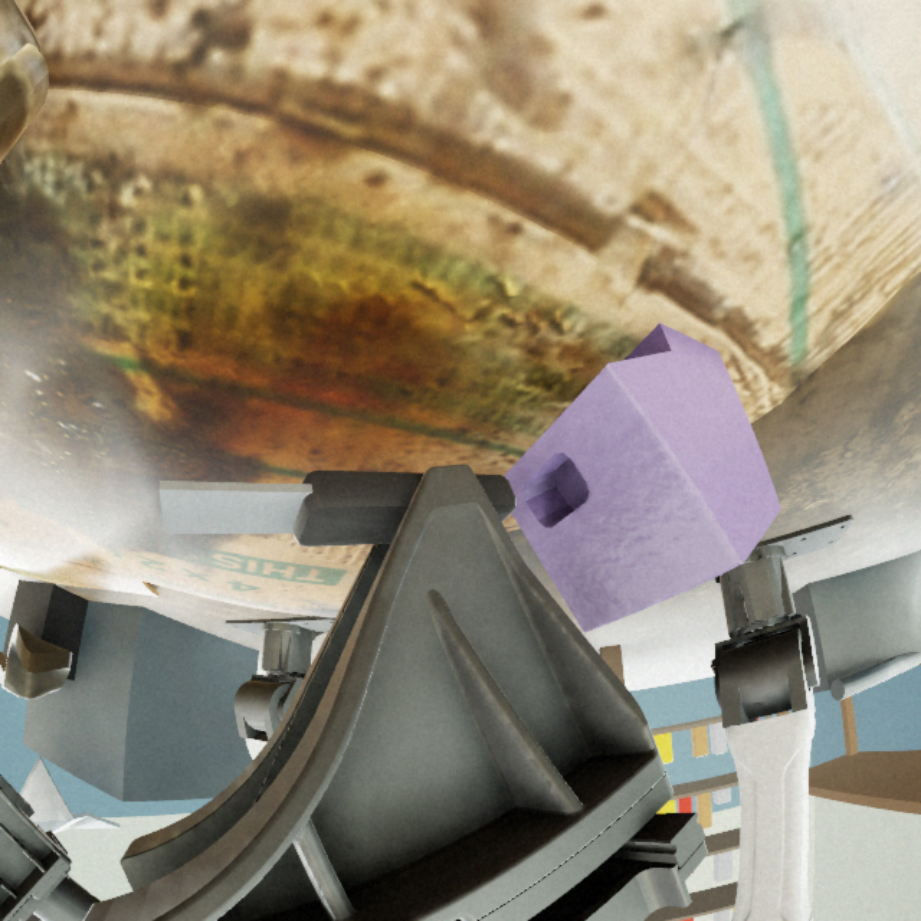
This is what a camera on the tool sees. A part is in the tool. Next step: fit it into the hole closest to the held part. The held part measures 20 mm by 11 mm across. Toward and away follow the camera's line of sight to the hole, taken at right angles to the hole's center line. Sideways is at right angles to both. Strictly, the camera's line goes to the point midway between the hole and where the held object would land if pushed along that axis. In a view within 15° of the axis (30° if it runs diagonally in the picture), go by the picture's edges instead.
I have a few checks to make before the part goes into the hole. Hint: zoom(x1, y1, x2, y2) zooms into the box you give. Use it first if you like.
zoom(240, 250, 770, 780)
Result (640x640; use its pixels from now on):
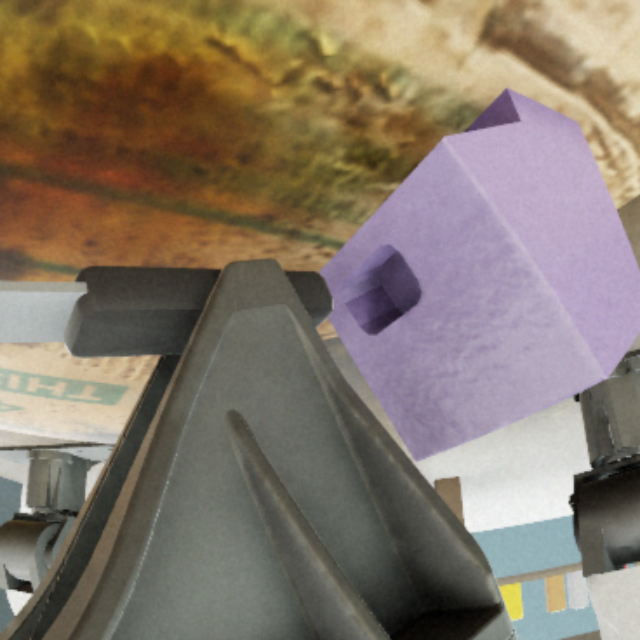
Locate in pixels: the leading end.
[313, 310]
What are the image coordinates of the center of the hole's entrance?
[378, 292]
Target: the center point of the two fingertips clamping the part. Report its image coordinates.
[222, 290]
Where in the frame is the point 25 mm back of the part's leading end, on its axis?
[217, 312]
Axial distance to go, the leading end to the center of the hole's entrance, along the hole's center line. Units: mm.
12.6 mm
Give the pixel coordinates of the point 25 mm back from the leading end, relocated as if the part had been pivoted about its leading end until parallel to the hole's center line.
[224, 349]
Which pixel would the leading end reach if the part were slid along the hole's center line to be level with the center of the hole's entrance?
[350, 293]
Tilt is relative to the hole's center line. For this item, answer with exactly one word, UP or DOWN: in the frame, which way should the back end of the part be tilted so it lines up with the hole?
DOWN
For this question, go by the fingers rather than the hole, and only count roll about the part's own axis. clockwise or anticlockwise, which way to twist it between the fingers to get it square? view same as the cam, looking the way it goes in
clockwise
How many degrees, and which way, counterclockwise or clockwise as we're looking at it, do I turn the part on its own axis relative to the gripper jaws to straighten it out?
6 degrees clockwise
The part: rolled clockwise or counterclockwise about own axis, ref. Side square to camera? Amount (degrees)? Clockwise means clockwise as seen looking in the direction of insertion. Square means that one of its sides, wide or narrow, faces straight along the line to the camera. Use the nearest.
Counterclockwise, 30°
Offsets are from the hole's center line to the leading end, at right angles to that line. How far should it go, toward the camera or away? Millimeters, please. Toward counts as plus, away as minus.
+9.2 mm
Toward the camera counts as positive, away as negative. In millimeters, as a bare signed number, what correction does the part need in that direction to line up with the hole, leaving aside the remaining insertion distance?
9.2
